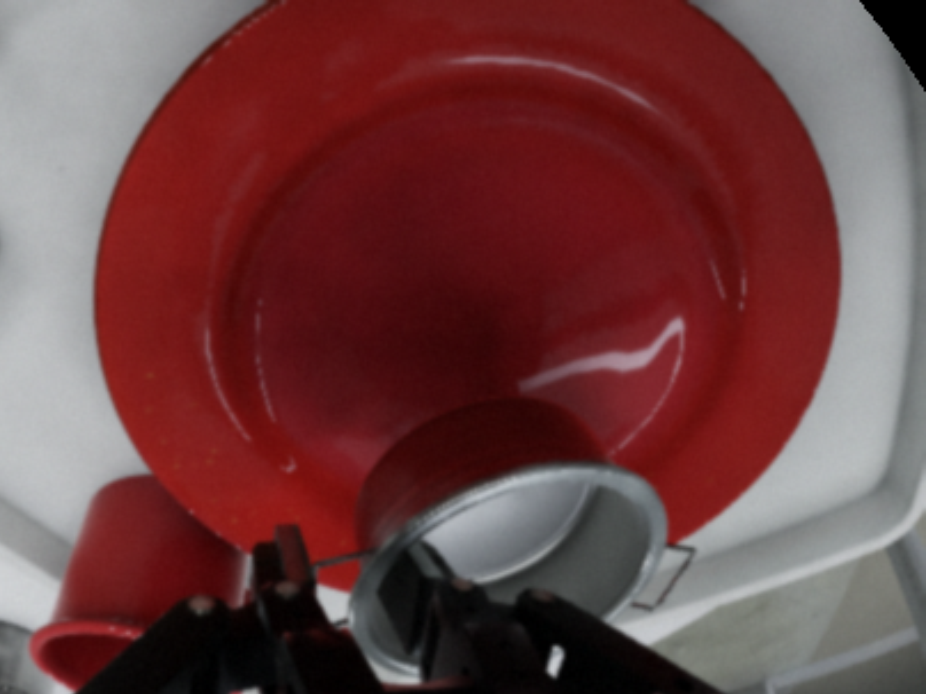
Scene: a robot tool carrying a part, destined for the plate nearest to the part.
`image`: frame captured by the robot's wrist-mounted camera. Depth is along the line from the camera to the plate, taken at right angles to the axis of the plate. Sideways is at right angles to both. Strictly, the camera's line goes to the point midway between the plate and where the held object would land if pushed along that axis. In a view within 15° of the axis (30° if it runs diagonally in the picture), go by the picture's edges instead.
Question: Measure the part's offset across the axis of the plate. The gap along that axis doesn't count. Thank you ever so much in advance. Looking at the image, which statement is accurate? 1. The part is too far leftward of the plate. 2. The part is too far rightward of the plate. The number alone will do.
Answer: 1
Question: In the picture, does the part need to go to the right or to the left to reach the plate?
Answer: It needs to go to the right.
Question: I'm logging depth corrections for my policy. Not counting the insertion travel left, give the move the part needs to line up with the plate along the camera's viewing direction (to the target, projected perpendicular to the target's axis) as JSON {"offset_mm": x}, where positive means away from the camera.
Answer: {"offset_mm": -28}
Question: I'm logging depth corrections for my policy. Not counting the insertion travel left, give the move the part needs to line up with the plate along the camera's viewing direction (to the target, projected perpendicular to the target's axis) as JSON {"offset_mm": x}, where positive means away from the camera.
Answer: {"offset_mm": -28}
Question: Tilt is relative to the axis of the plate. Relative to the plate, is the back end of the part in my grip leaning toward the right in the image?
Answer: Yes
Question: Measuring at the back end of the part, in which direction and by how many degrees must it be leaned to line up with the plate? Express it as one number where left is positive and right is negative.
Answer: +10°
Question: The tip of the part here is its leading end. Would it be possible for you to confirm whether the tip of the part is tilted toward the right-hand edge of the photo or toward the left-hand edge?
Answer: It is tilted toward the left-hand edge.
